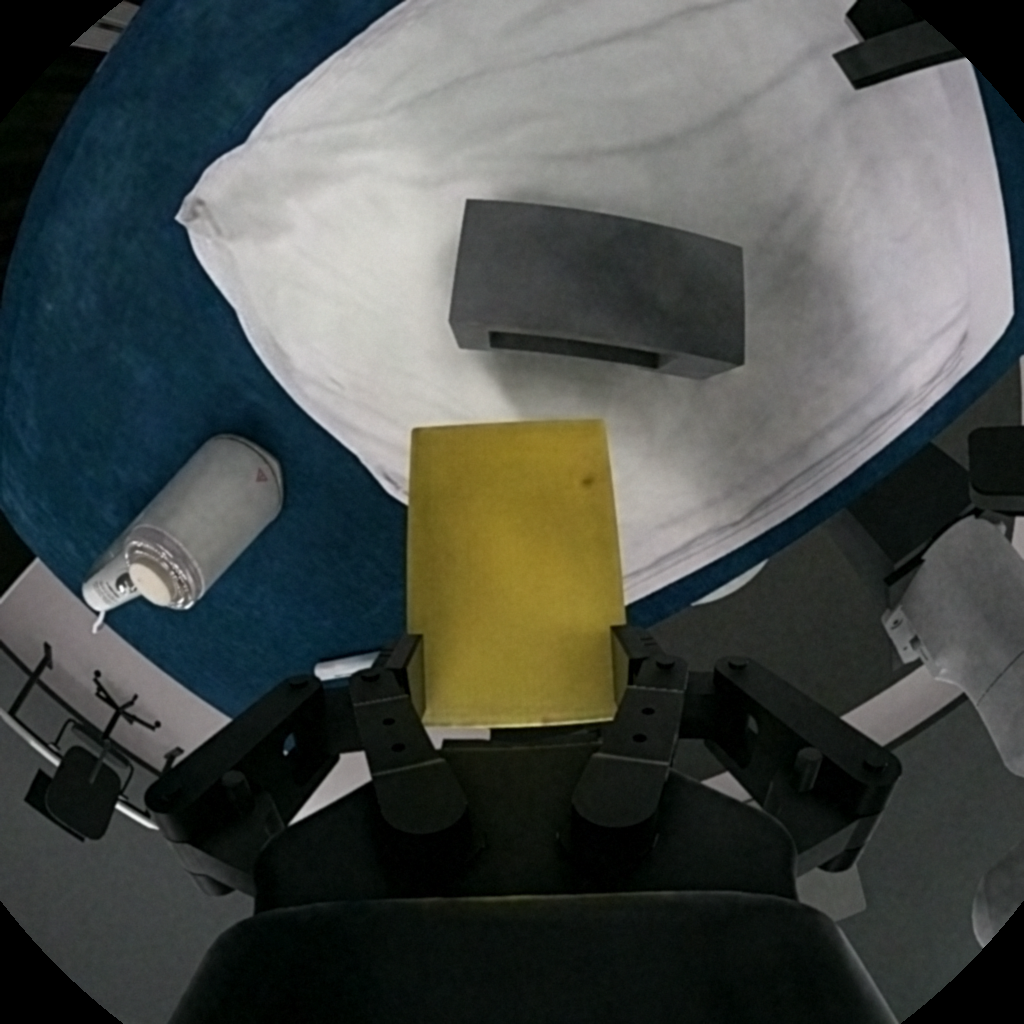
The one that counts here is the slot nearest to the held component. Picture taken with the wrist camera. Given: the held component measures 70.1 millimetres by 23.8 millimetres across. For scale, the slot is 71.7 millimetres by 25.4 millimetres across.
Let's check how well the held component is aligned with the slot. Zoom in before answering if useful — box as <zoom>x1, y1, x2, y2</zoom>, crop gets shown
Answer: <zoom>200, 170, 800, 770</zoom>
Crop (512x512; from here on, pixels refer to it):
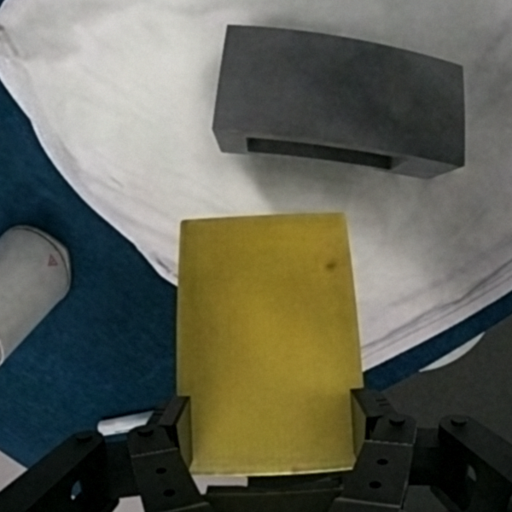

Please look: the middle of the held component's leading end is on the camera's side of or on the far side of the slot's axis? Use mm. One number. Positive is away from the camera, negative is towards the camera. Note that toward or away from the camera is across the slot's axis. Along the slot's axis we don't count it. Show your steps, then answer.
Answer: Leading end at [263, 226], slot at [325, 153]
Gap along the axis ≈ 36.6 mm
Pushed straight in, it lands at [270, 147]
Its miss has a component of 1.0 px towards the camera
Scale that way ≈ 0.56 px/mm
Offset = 1.0 / 0.56 = 1.8 mm
=> -1.8

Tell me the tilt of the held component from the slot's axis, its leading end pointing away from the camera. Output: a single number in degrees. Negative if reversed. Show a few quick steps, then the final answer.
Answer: If it were straight, the held component would be seen about 87° from end-on
It's seen about 64° from end-on
Its rear end leans 87 - 64 = 23° towards the camera, so its leading end points away from the camera
=> 23

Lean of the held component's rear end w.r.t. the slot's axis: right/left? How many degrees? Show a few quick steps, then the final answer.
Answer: Leading end at [263, 226]
50 mm back along its center line: [268, 338]
If it were straight, that would be at [253, 336]
The difference has a component of 17.5 px right
At about 2.31 px/mm, that's 17.5 / 2.31 = 7.6 mm
Its rear end leans asin(7.6 / 50) = 9° that way, so its leading end points left
=> Right, 9°

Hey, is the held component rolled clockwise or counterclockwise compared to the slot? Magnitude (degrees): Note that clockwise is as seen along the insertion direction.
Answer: Counterclockwise, 3°

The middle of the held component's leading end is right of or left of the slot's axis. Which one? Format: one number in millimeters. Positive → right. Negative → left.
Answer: -24.9

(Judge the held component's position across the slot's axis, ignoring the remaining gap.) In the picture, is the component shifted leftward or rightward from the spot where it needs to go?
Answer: It's shifted leftward.
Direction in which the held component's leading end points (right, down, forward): [-0.04, -0.96, 0.28]
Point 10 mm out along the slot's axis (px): [323, 174]
